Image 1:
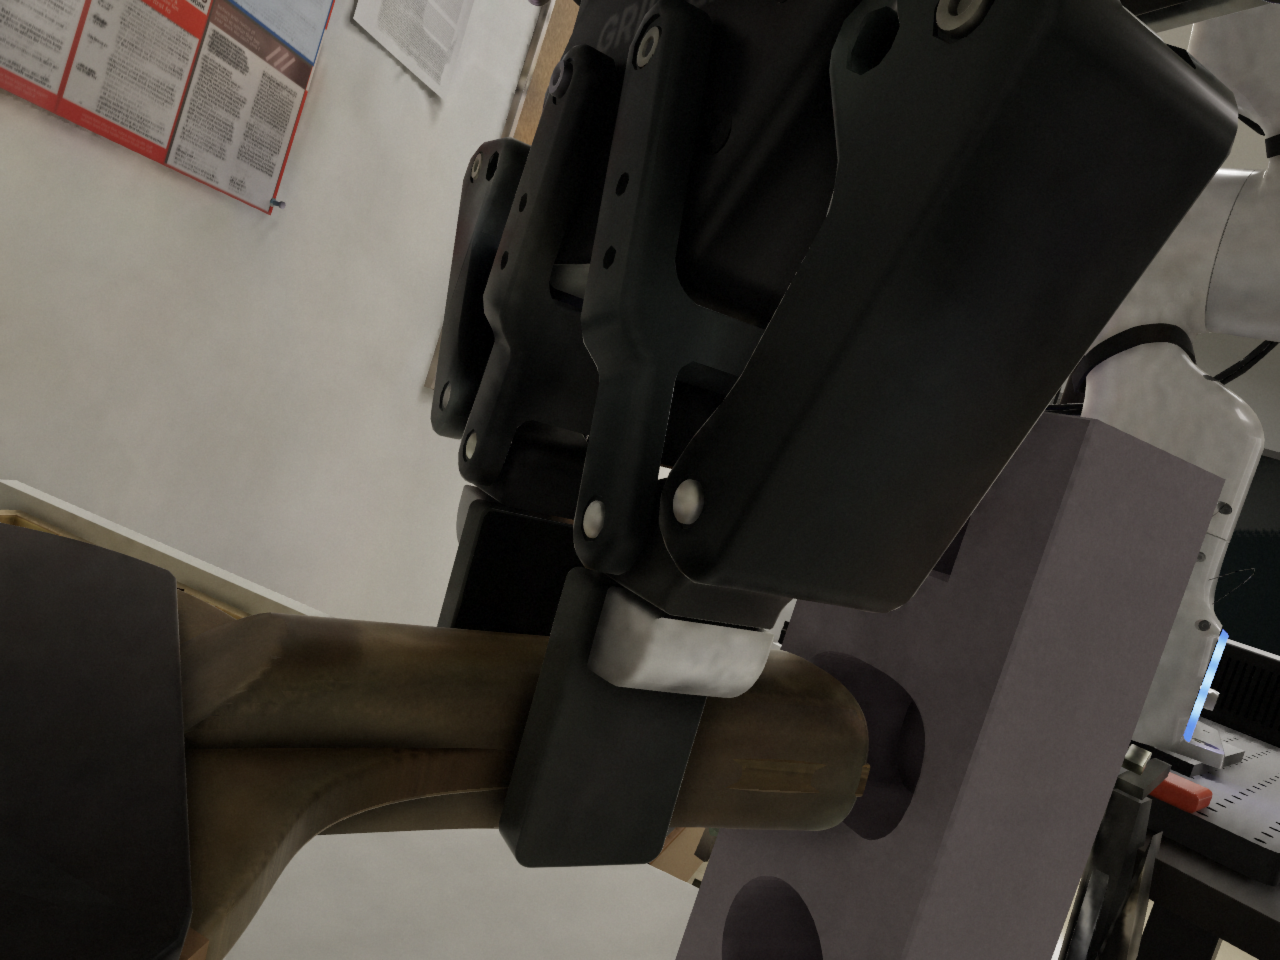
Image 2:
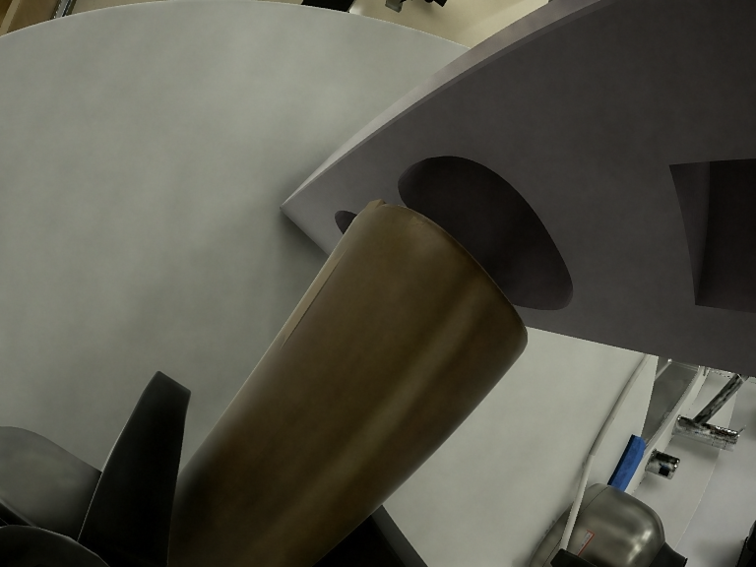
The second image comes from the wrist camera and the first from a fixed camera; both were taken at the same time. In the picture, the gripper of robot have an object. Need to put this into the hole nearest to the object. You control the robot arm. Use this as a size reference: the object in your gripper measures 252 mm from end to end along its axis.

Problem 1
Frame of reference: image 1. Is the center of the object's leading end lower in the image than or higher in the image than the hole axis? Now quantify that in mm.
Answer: 0 mm
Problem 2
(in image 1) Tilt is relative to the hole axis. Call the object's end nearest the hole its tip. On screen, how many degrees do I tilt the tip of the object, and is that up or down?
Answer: 5°, down
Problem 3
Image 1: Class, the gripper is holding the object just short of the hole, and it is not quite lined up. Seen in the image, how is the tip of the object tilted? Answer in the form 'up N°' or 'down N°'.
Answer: up 5°
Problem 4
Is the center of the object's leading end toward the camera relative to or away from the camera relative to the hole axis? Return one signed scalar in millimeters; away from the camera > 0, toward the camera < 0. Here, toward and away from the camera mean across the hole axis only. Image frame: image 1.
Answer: 2
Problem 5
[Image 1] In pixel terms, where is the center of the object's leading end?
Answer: (804, 735)
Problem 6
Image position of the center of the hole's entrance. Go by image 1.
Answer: (845, 739)
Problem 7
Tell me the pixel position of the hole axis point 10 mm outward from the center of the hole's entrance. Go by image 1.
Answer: (803, 733)
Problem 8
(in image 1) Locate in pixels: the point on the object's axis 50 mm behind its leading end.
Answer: (548, 729)
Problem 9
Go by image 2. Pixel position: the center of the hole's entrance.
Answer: (484, 244)
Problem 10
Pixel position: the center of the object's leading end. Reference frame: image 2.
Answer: (449, 273)
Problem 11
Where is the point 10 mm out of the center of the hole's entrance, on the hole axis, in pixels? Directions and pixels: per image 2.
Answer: (452, 290)
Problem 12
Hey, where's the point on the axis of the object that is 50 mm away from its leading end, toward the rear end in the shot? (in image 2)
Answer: (258, 502)
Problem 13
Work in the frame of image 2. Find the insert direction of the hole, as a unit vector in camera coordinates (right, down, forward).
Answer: [0.61, -0.76, 0.23]
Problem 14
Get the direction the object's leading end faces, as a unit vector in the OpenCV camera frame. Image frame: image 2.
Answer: [0.63, -0.77, 0.14]
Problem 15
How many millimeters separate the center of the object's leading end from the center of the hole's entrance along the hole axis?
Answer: 8 mm
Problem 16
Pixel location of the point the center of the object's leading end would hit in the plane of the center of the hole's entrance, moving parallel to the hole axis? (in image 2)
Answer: (475, 237)
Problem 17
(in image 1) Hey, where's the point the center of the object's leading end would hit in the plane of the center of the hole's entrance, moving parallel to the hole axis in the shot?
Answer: (838, 740)
